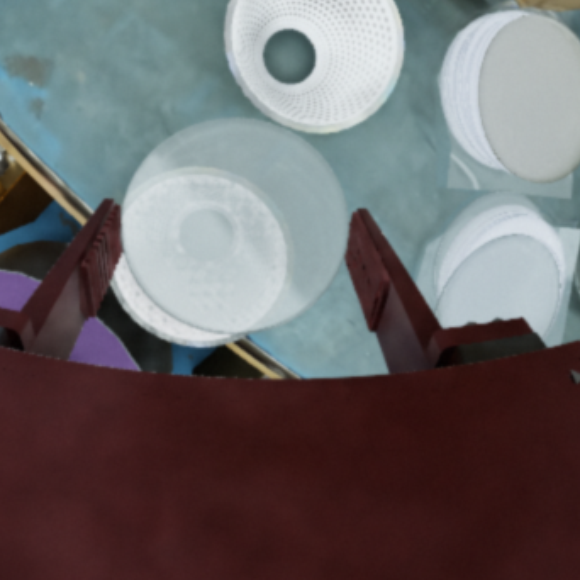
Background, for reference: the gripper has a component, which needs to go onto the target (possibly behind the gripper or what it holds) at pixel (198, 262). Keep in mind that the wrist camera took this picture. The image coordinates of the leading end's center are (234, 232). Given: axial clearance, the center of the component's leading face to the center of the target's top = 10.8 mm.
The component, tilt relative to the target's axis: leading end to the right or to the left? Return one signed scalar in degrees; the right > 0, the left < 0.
0
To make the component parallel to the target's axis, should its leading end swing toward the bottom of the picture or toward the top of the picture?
down
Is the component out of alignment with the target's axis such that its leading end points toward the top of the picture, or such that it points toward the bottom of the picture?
up
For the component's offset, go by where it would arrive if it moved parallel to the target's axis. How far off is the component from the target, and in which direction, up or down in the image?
14.8 mm up
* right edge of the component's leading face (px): (347, 230)
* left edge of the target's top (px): (104, 258)
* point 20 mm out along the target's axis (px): (193, 277)
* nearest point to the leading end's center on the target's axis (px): (195, 270)
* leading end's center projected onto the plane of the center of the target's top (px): (234, 226)
